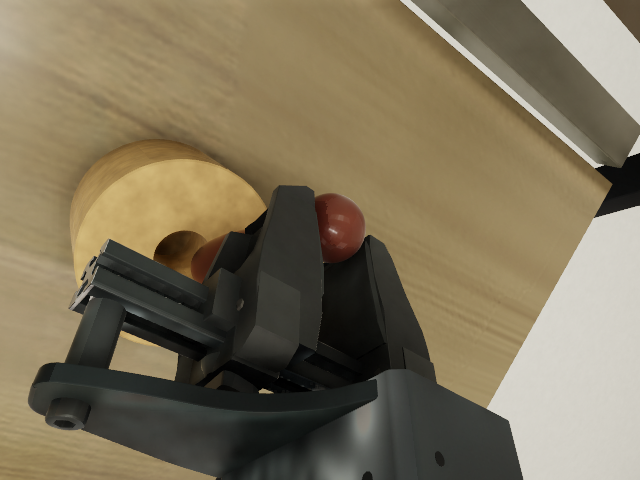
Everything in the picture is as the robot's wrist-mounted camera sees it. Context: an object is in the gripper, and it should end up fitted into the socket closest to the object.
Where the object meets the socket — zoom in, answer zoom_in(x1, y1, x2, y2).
zoom_in(90, 200, 250, 360)
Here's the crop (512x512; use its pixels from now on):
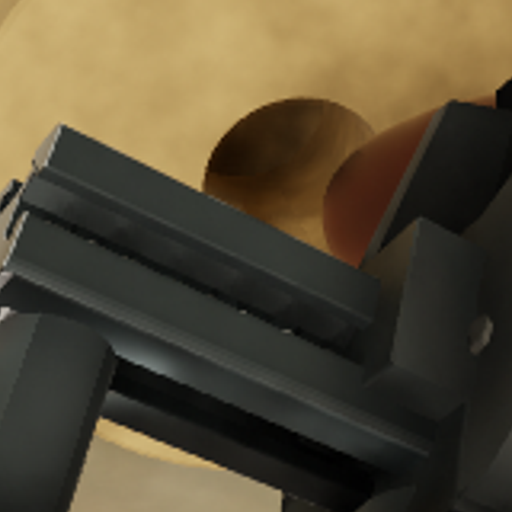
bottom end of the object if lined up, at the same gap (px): (311, 206)

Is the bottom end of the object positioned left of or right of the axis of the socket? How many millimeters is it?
right, 8.1 mm
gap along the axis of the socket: 6.4 mm

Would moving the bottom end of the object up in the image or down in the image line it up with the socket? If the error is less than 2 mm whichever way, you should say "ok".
up
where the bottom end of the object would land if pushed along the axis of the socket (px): (374, 201)
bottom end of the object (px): (388, 221)
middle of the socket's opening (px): (298, 186)

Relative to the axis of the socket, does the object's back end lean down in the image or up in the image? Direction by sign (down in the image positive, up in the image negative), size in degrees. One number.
-26

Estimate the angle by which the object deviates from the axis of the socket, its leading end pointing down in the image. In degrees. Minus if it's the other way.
26
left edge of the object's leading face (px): (318, 231)

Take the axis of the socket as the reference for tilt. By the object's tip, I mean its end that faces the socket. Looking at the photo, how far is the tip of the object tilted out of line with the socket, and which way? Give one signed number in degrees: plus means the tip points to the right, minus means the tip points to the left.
-18°
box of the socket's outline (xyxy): [202, 97, 390, 272]
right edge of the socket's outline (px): (390, 172)
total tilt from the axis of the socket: 33 degrees
